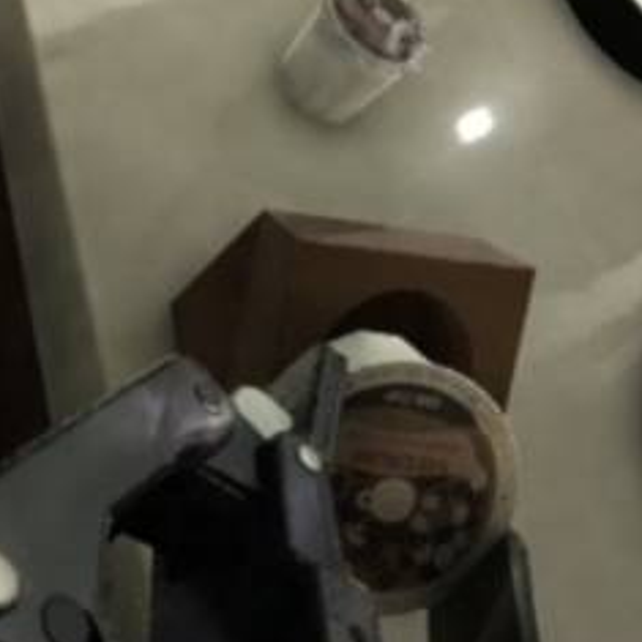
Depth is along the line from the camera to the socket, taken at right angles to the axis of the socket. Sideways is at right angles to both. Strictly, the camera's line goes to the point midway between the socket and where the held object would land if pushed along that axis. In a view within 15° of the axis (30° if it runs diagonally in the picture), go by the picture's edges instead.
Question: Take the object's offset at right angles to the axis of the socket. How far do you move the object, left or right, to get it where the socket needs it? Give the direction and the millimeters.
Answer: 10.5 mm right
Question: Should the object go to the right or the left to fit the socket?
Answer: It should go to the right.
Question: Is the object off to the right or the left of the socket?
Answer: It's off to the left.
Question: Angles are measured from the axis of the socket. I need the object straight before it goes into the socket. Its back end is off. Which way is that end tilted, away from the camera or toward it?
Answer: Toward the camera.
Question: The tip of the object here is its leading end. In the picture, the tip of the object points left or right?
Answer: right
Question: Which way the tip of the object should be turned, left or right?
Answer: It should be turned to the left.
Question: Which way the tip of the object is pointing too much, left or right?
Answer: It points too much to the right.
